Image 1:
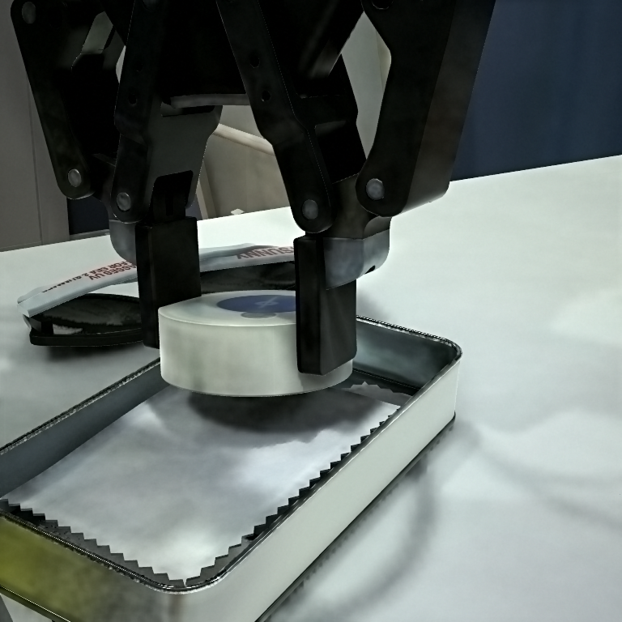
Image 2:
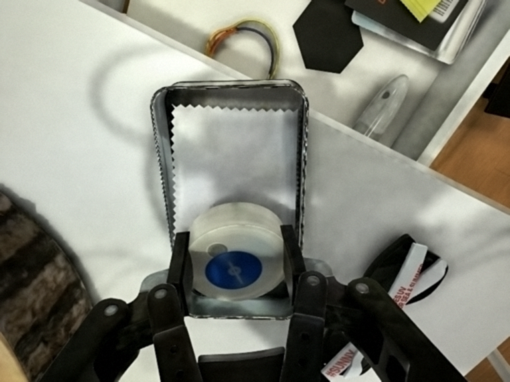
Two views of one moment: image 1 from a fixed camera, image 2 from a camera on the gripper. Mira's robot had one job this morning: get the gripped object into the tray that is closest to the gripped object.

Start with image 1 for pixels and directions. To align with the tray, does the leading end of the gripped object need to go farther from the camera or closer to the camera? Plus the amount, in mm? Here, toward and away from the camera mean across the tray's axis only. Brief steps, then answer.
Image 1: leading end at (257, 371), tray at (243, 404)
Image 2: leading end at (236, 240), tray at (234, 221)
Let g be the gap along the axis, d the offset away from image 1's camera, and s the offset to the right in image 1
s ≈ 3.9 mm
In image 1 it looks 9.6 mm out along the axis: 0.87 g + 0.49 d = 9.6
In image 2 it looks 3.6 mm across the axis (right is positive): 0.75 d - 0.66 s = 3.6
Solving: g = 6.4 mm, d = 8.2 mm
Final answer: Closer, 8.2 mm
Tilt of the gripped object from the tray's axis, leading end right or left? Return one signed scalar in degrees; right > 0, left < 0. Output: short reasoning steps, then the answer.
Leading end at (257, 371)
20 mm back along its center line: (255, 305)
If it were straight, that would be at (257, 309)
The difference has a component of 2.1 px left
At about 3.47 px/mm, that's 2.1 / 3.47 = 0.6 mm
Its rear end leans asin(0.6 / 20) = 2° that way, so its leading end points right
Final answer: 2
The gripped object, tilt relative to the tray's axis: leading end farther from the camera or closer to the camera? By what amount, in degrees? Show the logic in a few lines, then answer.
If it were straight, the gripped object would be seen about 63° from end-on
It's seen about 76° from end-on
Its rear end leans 76 - 63 = 13° farther from the camera, so its leading end points closer to the camera
Final answer: Closer, 13 degrees
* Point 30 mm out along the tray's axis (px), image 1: (244, 309)
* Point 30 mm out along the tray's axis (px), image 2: (227, 251)
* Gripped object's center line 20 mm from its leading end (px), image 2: (238, 266)
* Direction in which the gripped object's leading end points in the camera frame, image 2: [-0.10, -0.55, 0.83]
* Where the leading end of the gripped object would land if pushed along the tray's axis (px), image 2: (237, 234)
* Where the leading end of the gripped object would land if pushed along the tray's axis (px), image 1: (257, 390)
